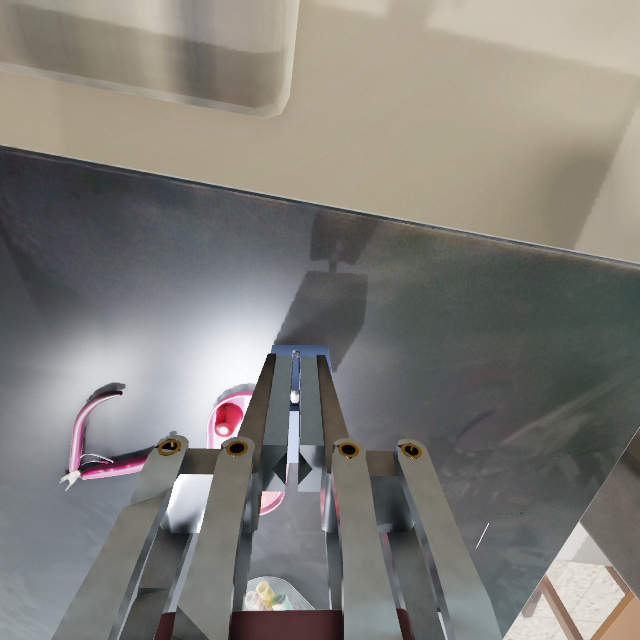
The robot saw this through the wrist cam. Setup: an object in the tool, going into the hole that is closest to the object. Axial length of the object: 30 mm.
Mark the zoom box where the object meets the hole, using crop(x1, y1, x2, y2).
crop(250, 320, 350, 420)
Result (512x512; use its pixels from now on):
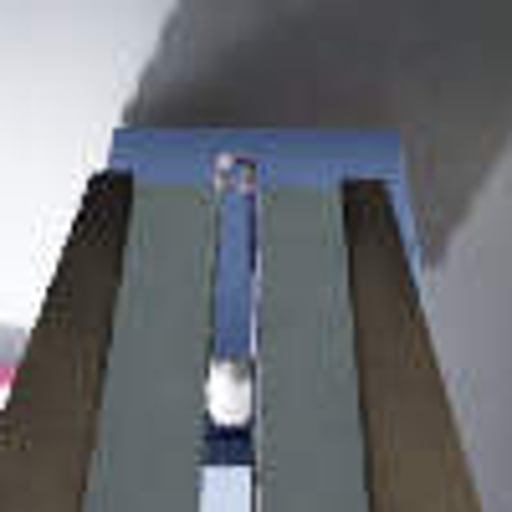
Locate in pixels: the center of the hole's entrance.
(233, 435)
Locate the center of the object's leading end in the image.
(230, 424)
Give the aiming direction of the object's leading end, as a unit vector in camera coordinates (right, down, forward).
[-0.04, 0.94, 0.35]
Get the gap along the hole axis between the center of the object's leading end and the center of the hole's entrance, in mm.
3 mm
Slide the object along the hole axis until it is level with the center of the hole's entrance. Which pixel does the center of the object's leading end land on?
(230, 445)
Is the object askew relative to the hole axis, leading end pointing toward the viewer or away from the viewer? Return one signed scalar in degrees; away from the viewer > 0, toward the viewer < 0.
-2
